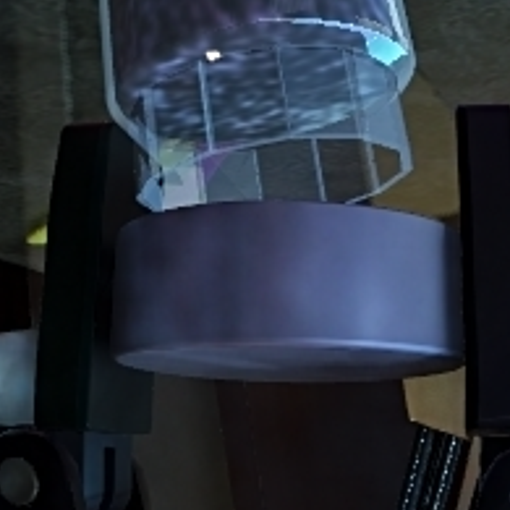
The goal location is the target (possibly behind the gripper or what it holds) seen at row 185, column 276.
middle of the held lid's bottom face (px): (291, 246)
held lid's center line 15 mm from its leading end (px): (289, 368)
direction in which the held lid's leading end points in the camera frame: [0.01, -0.94, 0.34]
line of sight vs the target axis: 73°
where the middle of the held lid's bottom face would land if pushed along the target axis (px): (280, 173)
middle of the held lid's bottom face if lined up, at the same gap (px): (287, 256)
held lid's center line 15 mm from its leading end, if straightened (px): (310, 366)
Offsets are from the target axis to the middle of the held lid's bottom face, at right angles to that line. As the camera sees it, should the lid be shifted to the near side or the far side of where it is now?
the far side
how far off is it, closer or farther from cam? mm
closer, 4.9 mm
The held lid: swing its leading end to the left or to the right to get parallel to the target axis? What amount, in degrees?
left, 10°
